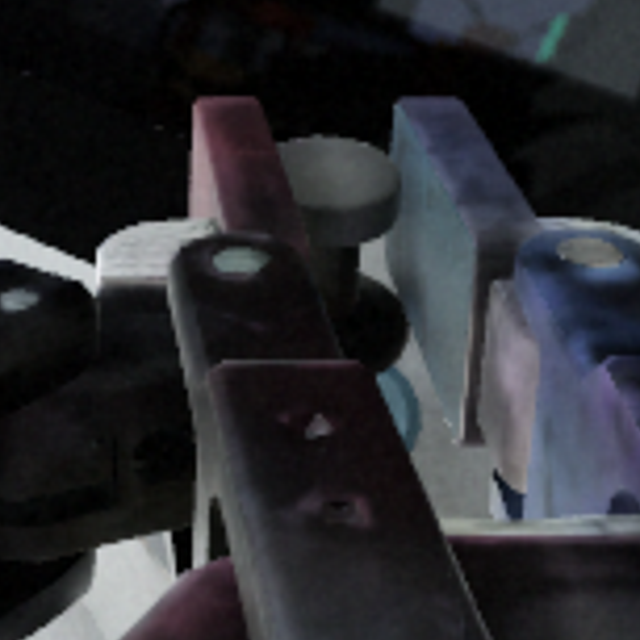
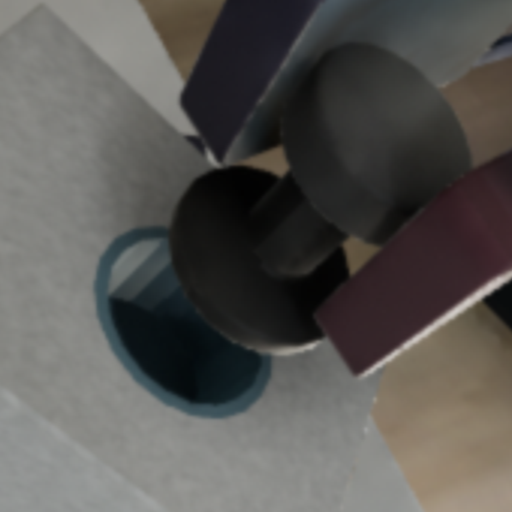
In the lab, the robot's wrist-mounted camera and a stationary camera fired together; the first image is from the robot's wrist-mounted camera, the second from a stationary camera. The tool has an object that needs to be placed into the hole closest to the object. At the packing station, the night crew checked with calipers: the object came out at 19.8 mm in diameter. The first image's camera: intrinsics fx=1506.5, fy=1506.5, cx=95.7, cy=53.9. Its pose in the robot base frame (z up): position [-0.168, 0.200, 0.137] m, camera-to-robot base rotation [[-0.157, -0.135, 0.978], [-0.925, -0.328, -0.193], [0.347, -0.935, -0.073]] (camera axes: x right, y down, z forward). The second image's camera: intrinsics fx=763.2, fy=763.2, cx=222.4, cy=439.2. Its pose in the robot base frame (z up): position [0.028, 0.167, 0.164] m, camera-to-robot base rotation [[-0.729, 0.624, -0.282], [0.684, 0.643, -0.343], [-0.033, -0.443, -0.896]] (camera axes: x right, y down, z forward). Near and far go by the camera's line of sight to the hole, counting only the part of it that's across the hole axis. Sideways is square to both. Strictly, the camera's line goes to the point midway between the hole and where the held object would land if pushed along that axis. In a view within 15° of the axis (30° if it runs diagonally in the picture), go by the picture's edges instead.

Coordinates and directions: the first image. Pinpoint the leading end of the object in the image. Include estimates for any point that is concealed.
(320, 334)
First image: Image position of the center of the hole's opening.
(319, 409)
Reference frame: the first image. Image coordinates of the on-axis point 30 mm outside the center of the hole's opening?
(327, 219)
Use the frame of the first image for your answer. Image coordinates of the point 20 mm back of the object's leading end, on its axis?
(327, 185)
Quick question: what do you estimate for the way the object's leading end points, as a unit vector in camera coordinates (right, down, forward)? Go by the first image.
[0.03, 0.90, 0.44]
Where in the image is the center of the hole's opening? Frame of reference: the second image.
(190, 319)
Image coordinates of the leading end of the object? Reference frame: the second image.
(254, 266)
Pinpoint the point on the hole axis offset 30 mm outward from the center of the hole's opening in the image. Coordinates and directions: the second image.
(388, 154)
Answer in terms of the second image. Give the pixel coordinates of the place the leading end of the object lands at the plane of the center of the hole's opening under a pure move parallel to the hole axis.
(188, 322)
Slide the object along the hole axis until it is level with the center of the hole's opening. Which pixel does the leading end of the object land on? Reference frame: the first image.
(317, 406)
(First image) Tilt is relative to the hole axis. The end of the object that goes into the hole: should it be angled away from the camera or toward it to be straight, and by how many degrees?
Away from the camera, 9°
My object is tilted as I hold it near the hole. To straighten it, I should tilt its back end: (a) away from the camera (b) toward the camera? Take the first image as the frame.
b
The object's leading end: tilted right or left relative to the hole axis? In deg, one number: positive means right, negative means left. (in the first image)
0
